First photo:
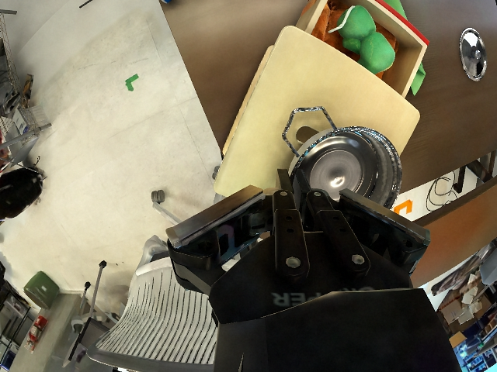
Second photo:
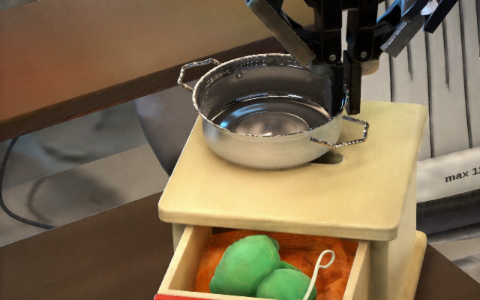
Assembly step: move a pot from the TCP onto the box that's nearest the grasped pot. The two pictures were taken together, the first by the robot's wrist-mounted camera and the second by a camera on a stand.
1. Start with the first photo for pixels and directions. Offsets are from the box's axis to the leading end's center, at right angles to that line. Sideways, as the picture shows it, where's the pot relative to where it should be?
Too far right
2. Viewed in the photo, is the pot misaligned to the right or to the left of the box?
Right
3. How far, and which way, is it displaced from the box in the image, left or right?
11 mm right
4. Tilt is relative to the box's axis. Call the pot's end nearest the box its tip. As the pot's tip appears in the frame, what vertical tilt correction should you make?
Tip tilted up
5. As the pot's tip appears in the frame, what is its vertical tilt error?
Tip tilted down
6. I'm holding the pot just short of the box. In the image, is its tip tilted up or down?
Down
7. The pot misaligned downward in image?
Yes
